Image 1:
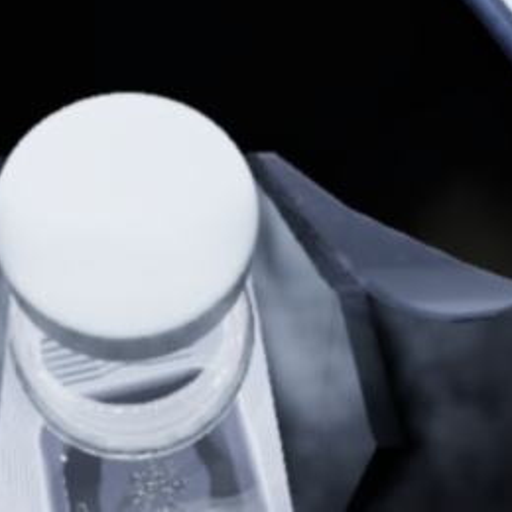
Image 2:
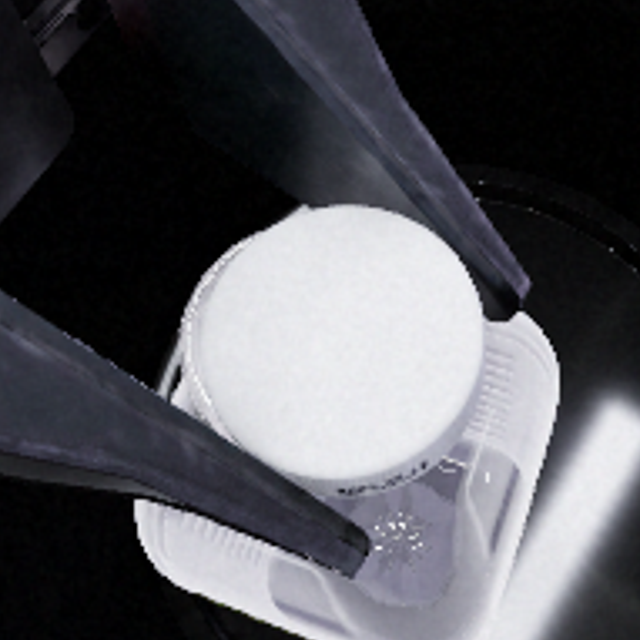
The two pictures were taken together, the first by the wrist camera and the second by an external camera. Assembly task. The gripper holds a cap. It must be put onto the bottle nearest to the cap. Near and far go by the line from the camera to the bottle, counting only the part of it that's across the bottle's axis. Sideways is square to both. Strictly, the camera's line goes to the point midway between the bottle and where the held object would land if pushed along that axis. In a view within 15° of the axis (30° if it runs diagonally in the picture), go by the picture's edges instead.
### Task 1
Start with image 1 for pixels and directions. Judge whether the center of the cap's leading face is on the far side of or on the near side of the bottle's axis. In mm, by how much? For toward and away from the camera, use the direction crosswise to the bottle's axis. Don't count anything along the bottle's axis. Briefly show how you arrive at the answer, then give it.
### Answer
Image 1: leading end at (127, 237), bottle at (126, 299)
Image 2: leading end at (351, 359), bottle at (297, 325)
Let g be the gap along the axis, d the offset away from image 1's camera, and s the offset to the right in image 1
s ≈ 1.4 mm
In image 1 it looks 9.5 mm out along the axis: 0.32 g + 0.95 d - 0.02 s = 9.5
In image 2 it looks -8.0 mm out along the axis: 0.38 g - 0.74 d - 0.56 s = -8.0
Solving: g = 0.3 mm, d = 9.9 mm
Answer: Far side, 9.9 mm
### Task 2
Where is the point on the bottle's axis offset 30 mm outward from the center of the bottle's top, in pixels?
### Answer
(115, 221)
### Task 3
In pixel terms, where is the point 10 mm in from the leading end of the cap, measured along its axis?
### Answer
(125, 211)
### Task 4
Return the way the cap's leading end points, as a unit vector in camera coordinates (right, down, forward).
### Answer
[0.01, 0.46, 0.89]
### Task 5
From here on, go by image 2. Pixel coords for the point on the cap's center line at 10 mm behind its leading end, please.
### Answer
(342, 337)
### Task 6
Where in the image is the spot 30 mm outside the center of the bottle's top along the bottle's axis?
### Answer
(256, 242)
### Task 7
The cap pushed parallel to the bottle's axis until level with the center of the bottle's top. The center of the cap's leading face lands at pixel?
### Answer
(351, 360)
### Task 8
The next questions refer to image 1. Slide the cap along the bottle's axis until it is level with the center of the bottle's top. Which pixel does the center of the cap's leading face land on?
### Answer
(127, 238)
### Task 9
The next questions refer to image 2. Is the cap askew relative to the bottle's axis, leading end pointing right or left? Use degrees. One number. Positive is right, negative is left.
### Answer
0
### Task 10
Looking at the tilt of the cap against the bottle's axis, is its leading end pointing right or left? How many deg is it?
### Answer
0 degrees
